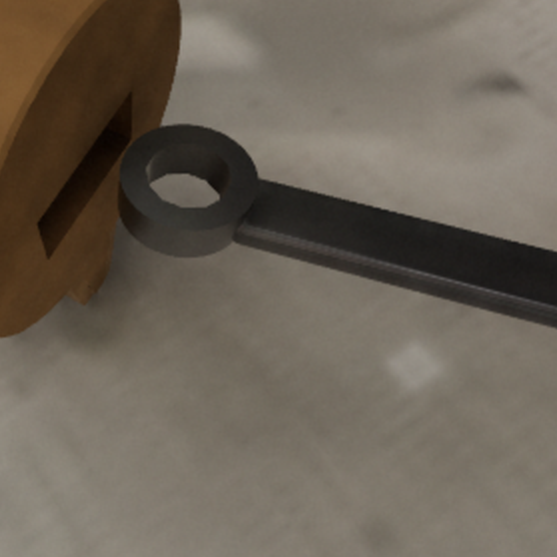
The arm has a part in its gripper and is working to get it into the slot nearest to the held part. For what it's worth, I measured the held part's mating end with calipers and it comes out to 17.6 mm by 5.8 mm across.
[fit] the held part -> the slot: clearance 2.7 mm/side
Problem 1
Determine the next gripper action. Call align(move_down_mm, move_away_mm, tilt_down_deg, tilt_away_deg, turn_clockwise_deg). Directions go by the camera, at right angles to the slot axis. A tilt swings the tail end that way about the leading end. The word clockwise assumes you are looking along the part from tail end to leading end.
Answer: align(2.4, 0.6, 13, -7, -11)
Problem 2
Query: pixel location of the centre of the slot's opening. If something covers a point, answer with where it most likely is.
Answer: (88, 177)
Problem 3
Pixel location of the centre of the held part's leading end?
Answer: (121, 173)
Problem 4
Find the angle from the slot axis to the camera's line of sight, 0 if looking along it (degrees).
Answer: 71
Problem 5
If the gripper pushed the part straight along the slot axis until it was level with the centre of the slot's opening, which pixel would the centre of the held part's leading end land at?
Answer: (95, 160)
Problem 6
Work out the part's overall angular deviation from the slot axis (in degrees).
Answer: 14
